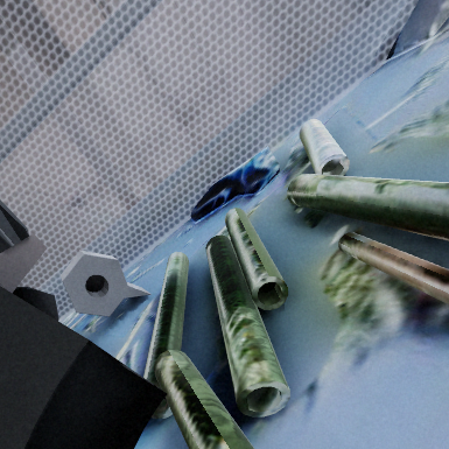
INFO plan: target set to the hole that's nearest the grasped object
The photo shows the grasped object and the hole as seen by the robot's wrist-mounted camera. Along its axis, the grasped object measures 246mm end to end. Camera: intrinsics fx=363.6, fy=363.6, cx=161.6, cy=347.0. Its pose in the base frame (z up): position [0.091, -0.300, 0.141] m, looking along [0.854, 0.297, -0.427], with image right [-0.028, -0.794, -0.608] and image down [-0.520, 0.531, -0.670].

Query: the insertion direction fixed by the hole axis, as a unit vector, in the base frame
[0.94, 0.33, 0.00]
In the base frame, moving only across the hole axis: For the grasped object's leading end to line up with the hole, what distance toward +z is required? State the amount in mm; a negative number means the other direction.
+23
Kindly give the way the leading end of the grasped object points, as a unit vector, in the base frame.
[0.97, 0.25, 0.00]
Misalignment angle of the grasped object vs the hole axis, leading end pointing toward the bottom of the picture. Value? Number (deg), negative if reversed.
-3
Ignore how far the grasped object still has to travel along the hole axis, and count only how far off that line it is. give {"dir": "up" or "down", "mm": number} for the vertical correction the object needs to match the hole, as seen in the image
{"dir": "up", "mm": 15}
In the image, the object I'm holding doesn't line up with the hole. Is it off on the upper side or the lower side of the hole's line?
lower
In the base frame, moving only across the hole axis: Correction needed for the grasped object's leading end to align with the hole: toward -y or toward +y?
+y
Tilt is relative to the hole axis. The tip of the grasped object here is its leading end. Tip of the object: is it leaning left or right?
Right.
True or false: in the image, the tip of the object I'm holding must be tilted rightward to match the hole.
False
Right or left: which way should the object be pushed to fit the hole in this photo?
It should be pushed to the left.
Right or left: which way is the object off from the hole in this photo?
It's off to the right.
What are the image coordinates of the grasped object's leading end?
(172, 367)
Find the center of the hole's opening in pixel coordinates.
(97, 286)
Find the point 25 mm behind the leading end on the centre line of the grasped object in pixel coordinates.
(183, 385)
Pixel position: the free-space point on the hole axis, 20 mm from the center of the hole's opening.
(99, 289)
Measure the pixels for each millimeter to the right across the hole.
0.9
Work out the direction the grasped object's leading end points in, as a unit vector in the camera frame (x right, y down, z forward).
[-0.22, -0.37, 0.90]
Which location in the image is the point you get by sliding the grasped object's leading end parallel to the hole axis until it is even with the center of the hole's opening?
(112, 298)
